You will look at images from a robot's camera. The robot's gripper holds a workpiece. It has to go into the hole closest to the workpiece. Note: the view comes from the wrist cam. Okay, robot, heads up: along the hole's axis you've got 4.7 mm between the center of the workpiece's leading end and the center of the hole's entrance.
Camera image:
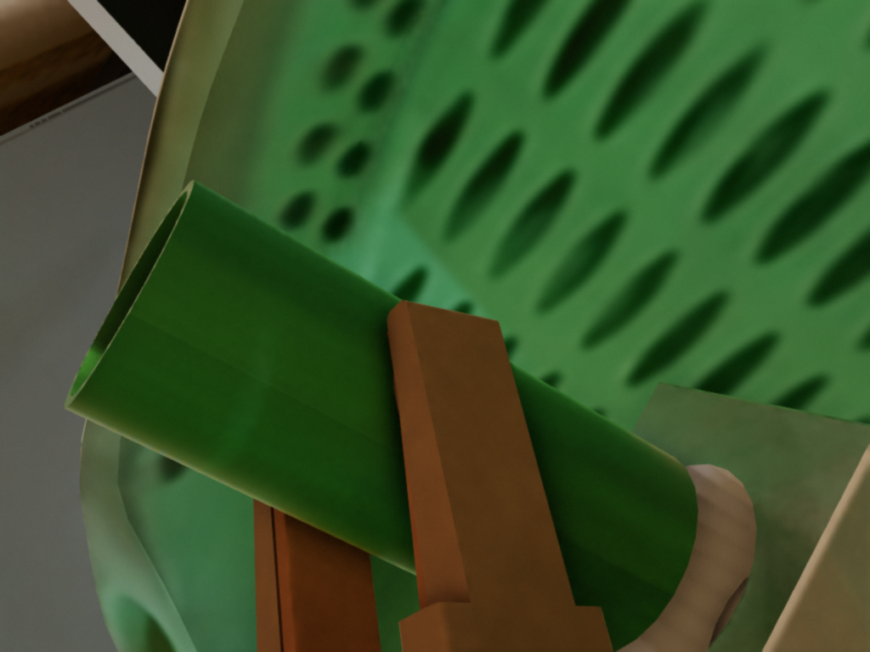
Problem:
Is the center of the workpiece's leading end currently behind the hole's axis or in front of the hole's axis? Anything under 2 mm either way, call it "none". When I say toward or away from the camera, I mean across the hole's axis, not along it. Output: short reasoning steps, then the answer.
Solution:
Leading end at [620, 550], hole at [662, 570]
Gap along the axis ≈ 4.7 mm
Pushed straight in, it lands at [644, 564]
Its miss has a component of 18.4 px away from the viewer
Scale that way ≈ 4.35 px/mm
Offset = 18.4 / 4.35 = 4.2 mm
So: behind
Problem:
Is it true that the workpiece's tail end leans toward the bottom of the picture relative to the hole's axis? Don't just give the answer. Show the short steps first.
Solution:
Leading end at [620, 550]
50 mm back along its center line: [317, 390]
If it were straight, that would be at [327, 372]
The difference has a component of 21.1 px toward the bottom of the picture
At about 8.02 px/mm, that's 21.1 / 8.02 = 2.6 mm
Its tail end leans asin(2.6 / 50) = 3° that way, so its leading end points toward the top of the picture
So: yes
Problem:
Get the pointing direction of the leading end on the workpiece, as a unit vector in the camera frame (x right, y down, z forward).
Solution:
[0.82, 0.47, 0.33]
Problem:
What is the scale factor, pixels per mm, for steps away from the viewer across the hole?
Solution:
4.5
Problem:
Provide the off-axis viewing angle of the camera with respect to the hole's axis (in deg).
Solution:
54
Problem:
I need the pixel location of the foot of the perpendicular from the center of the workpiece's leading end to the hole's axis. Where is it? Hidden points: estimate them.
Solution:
[638, 555]
